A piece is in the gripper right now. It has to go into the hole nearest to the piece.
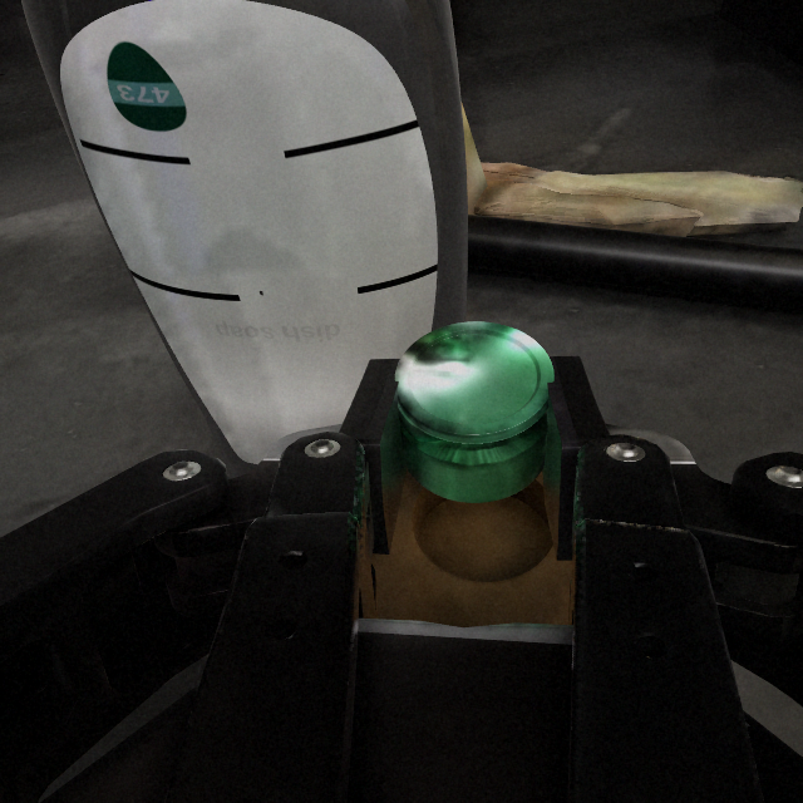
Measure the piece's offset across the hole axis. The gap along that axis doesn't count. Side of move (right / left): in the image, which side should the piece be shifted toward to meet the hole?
Right
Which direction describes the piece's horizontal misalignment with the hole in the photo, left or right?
Left
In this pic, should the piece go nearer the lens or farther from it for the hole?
Nearer
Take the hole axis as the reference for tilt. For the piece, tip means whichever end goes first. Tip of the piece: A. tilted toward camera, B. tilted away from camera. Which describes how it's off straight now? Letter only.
B
